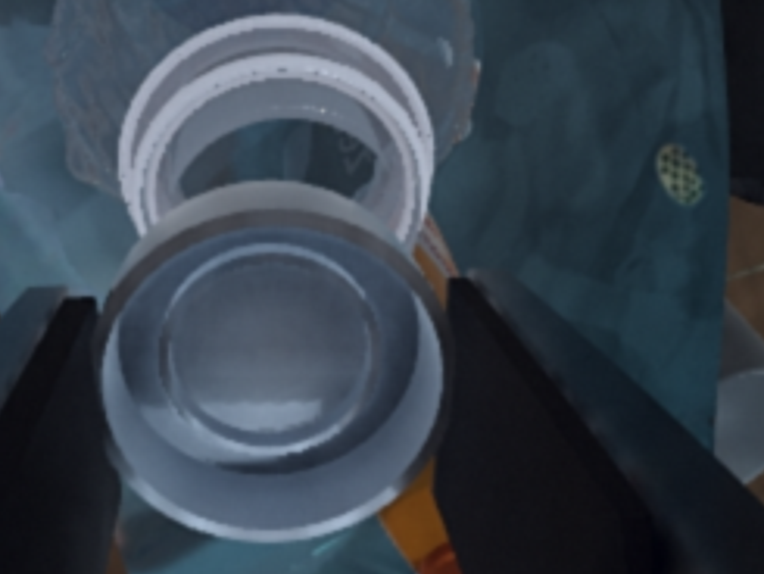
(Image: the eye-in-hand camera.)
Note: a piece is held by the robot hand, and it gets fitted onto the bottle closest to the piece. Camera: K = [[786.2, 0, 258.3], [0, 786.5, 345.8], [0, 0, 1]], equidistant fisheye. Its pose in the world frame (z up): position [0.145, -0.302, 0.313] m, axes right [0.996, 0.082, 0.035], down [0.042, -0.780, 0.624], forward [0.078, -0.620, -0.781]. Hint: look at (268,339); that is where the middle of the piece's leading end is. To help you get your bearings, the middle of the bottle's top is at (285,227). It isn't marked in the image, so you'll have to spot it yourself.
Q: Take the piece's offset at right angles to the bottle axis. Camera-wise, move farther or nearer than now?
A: Nearer

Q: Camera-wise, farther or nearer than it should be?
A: Farther

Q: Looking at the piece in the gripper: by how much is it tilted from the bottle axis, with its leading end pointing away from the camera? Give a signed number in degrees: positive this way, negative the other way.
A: 14

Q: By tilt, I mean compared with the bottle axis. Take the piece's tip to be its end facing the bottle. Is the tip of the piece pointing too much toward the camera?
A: No

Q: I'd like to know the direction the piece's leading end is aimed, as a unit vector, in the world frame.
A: [0.03, -0.25, -0.97]

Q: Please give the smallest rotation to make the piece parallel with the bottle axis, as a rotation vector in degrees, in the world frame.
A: [14, 2, 0]

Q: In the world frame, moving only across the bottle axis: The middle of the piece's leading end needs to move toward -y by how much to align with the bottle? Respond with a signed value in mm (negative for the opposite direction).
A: -7.7

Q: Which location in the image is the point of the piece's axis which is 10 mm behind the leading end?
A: (272,383)

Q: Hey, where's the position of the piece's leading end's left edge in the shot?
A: (107,355)

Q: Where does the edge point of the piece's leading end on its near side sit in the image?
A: (251,178)

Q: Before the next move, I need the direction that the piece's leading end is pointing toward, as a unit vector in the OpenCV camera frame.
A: [-0.03, -0.41, 0.91]

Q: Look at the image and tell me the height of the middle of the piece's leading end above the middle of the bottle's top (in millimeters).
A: 10.0 mm

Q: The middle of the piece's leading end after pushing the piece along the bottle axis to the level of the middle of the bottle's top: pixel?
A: (264,285)
